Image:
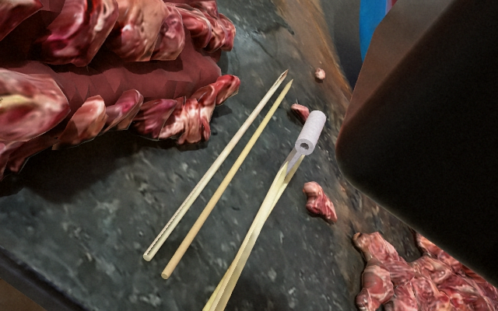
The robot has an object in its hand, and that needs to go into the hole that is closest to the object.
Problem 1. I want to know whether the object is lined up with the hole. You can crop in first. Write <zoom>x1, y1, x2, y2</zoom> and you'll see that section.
<zoom>240, 120, 340, 220</zoom>
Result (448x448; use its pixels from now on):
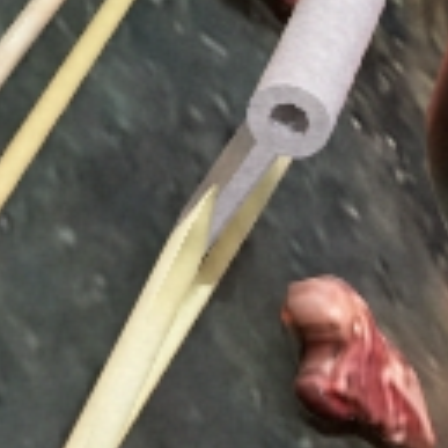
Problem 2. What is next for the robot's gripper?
Swing the object's rear end 4.3 deg further from the camera, pivoting on its leading end. Move the object 5.1 mm to the right and 1.7 mm nearer to the camera. Then push it straight in.
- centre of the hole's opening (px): [288, 121]
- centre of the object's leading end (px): [215, 186]
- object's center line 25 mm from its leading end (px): [167, 286]
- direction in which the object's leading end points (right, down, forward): [0.30, -0.47, 0.83]
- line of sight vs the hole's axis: 33.7 deg
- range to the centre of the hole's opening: 27.9 cm
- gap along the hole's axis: 18.0 mm
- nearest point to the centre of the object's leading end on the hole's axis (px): [256, 193]
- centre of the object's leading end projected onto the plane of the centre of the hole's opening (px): [249, 115]
